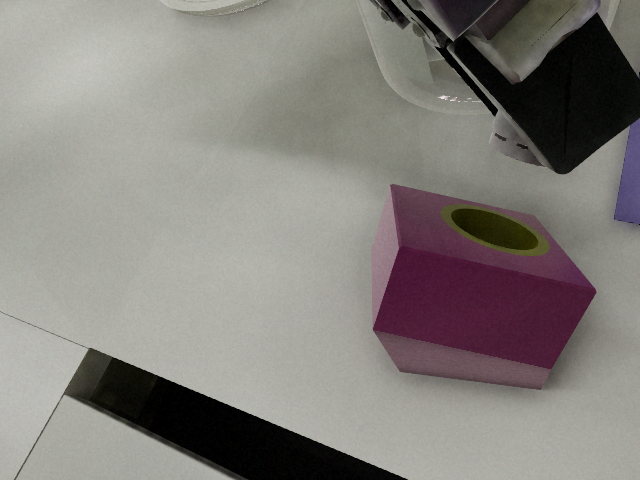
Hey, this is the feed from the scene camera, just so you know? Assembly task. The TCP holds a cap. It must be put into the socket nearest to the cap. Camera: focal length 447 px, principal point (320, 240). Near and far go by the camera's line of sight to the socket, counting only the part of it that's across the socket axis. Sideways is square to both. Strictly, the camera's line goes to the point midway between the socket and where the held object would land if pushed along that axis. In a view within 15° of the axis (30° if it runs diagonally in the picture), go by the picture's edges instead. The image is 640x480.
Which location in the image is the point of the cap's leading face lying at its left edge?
(488, 142)
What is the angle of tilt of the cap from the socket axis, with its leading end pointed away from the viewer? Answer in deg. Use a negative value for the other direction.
1
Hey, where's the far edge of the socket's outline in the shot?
(499, 215)
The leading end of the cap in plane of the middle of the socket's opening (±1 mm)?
no
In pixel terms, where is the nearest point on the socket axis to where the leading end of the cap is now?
(524, 155)
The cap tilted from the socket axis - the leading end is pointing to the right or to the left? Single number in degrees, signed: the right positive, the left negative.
1
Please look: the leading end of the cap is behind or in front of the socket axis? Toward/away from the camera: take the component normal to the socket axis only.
behind
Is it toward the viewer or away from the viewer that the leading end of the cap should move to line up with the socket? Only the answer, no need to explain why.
toward
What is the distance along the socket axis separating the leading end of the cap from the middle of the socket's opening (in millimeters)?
20.2
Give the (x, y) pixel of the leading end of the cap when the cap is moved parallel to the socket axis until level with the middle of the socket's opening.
(499, 225)
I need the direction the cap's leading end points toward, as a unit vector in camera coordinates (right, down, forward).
[-0.18, 0.86, 0.48]
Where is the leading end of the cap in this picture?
(530, 154)
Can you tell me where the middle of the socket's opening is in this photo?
(493, 227)
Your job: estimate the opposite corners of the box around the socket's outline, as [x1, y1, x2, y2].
[451, 208, 537, 249]
